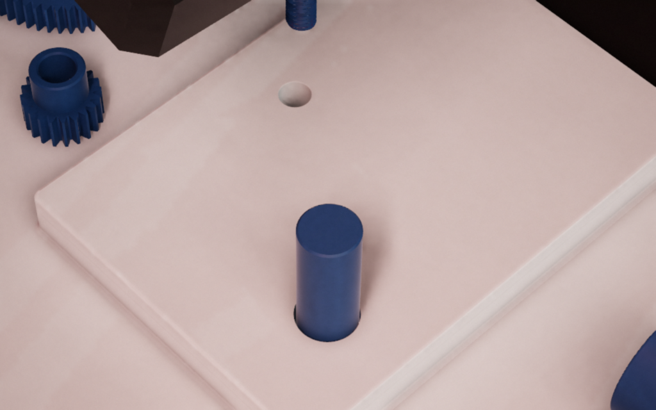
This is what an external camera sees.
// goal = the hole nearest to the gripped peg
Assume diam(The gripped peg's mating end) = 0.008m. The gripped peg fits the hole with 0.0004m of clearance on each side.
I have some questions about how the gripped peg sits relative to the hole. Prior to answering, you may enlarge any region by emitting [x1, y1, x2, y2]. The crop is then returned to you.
[210, 0, 390, 180]
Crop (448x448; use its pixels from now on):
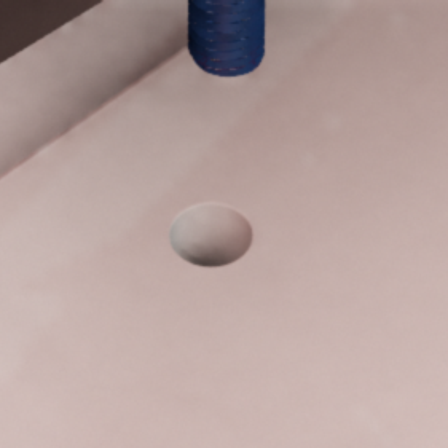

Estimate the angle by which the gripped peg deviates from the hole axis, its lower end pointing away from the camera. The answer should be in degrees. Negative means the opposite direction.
-6

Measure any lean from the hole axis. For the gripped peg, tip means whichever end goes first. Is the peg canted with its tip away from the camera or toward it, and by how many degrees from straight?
Tip toward the camera, 6°

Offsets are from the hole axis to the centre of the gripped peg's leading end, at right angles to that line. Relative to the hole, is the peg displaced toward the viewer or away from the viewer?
Toward the viewer

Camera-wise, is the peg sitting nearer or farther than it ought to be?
nearer

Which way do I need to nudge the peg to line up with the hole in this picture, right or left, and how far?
Left, 1.7 mm

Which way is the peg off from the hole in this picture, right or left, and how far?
Right, 1.7 mm
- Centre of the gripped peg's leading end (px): [226, 51]
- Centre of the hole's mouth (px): [210, 234]
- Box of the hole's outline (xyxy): [170, 203, 251, 265]
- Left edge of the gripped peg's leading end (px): [187, 51]
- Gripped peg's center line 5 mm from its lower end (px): [226, 16]
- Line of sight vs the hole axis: 40°
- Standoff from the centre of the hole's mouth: 31.0 mm
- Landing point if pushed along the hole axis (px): [226, 241]
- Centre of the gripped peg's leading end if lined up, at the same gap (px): [210, 44]
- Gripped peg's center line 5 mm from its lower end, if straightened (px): [226, 19]
